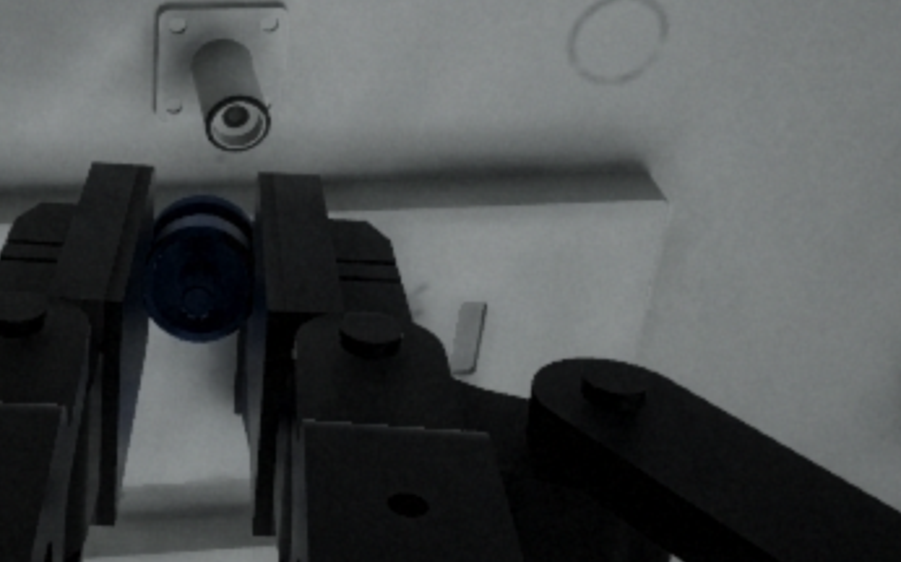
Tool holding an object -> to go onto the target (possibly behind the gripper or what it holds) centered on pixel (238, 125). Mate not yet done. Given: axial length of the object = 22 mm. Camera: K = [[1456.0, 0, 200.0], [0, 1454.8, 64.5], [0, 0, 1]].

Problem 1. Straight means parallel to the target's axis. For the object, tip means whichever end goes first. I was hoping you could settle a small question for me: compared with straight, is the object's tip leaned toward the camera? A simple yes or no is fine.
No

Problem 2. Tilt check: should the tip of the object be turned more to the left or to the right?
left

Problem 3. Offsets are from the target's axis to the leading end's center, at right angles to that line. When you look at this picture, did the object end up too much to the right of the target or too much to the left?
left

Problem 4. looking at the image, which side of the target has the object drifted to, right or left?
left

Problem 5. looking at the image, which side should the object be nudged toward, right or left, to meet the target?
right

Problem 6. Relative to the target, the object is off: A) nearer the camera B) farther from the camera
B

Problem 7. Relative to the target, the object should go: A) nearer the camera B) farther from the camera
A

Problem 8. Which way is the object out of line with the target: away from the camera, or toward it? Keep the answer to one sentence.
It is out of line away from the camera.
